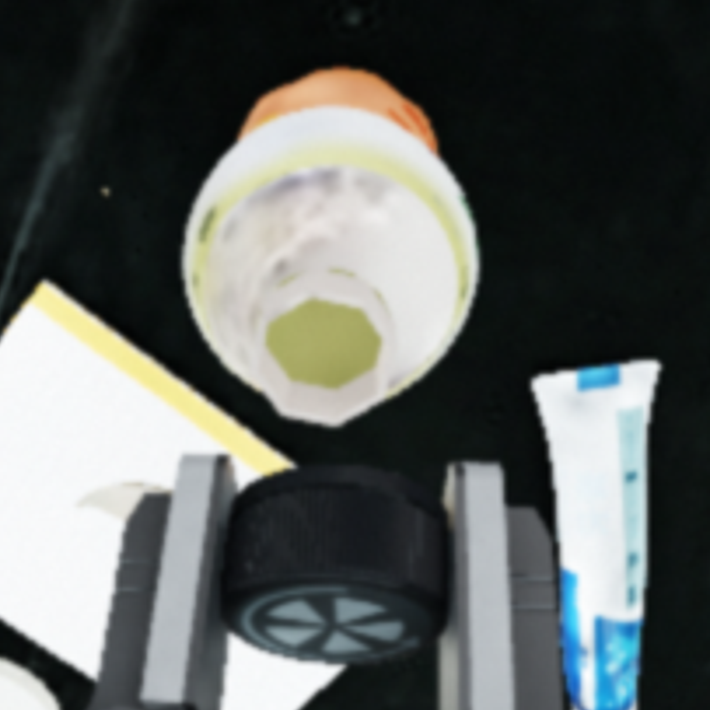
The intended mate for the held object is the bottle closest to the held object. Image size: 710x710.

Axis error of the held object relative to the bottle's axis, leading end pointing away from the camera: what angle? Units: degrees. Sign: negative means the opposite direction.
-28
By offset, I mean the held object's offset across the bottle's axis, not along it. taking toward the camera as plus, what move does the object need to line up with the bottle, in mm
+9.6 mm
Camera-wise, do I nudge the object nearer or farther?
nearer
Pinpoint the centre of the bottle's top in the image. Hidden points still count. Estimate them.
(323, 359)
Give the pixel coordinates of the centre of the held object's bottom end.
(338, 523)
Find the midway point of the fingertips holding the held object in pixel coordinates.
(338, 528)
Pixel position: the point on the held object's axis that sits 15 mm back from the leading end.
(334, 619)
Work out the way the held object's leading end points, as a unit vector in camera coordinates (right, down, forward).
[0.05, -0.87, 0.49]
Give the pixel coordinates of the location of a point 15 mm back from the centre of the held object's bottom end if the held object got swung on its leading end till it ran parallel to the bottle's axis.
(337, 585)
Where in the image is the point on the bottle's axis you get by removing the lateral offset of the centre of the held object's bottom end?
(315, 463)
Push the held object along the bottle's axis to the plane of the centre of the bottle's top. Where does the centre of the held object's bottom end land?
(341, 411)
